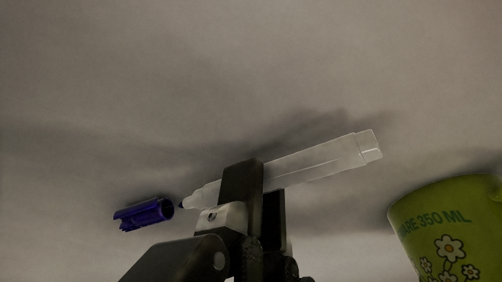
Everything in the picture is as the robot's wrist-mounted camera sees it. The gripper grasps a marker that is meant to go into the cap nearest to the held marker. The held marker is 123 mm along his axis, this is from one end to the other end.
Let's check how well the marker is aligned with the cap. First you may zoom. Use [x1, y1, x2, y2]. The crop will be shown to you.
[120, 150, 230, 260]
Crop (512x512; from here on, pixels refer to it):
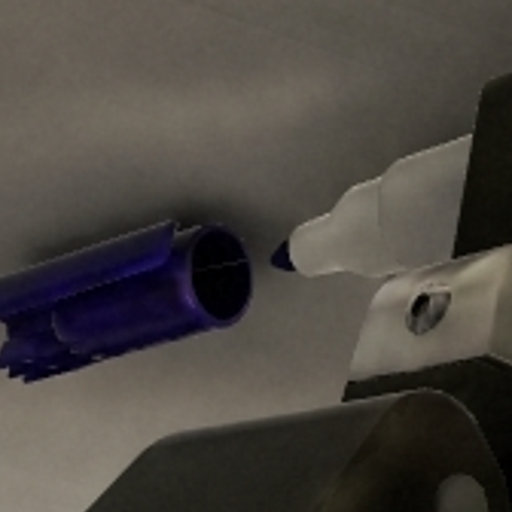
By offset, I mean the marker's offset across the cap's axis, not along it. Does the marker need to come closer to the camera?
No.
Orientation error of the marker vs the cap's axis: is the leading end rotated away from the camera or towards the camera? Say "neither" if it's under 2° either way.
away
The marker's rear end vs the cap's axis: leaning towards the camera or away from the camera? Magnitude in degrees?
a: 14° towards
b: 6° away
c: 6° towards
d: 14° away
a
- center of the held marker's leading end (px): (273, 261)
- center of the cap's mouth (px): (221, 274)
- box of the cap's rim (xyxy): [190, 229, 249, 319]
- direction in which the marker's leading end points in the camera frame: [-0.81, 0.35, 0.47]
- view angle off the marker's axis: 41°
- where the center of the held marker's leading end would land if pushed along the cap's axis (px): (201, 281)
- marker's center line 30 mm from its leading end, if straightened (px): (459, 210)
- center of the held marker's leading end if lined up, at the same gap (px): (291, 254)
